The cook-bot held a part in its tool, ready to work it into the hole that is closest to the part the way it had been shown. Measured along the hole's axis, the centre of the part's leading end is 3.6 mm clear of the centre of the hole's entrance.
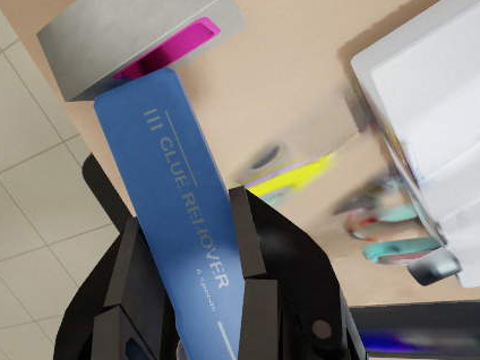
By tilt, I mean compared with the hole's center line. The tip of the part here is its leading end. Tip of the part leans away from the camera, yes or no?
No
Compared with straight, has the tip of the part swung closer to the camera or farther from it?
closer
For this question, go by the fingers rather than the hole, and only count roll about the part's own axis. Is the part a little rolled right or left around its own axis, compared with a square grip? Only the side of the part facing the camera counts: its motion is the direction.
Right
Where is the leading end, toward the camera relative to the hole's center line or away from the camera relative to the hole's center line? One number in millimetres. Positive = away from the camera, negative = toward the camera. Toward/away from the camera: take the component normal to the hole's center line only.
+2.2
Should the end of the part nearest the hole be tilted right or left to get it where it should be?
left
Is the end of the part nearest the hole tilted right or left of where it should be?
right
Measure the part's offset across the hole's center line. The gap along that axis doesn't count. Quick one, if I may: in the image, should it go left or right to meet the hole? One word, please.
right
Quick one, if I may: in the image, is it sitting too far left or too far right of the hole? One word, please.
left
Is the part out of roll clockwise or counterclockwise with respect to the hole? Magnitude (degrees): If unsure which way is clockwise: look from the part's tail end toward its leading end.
Clockwise, 13°
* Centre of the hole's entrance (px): (168, 53)
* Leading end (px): (135, 82)
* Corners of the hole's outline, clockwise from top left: (116, 74), (198, 20), (215, 34), (146, 78)
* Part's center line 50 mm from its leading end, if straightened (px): (191, 196)
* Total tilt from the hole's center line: 11°
